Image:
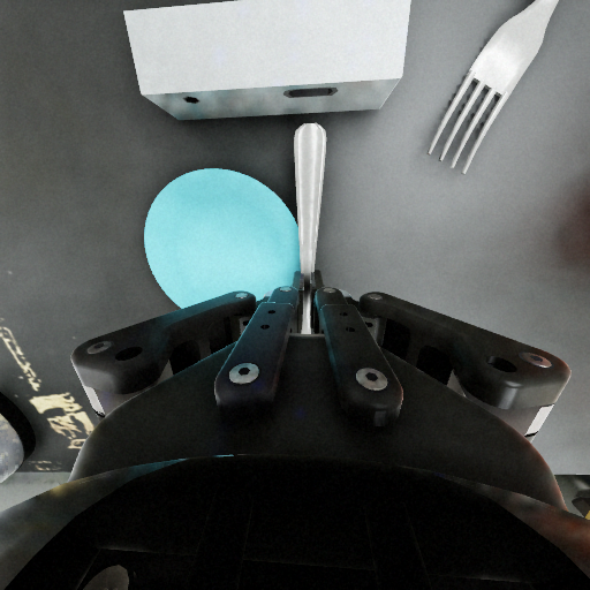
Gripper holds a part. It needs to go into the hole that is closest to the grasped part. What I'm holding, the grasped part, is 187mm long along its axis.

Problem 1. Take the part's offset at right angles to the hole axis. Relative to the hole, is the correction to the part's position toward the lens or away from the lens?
Toward the lens
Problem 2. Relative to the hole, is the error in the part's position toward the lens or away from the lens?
Away from the lens
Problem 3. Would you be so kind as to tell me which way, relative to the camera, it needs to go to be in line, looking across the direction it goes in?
Toward the camera
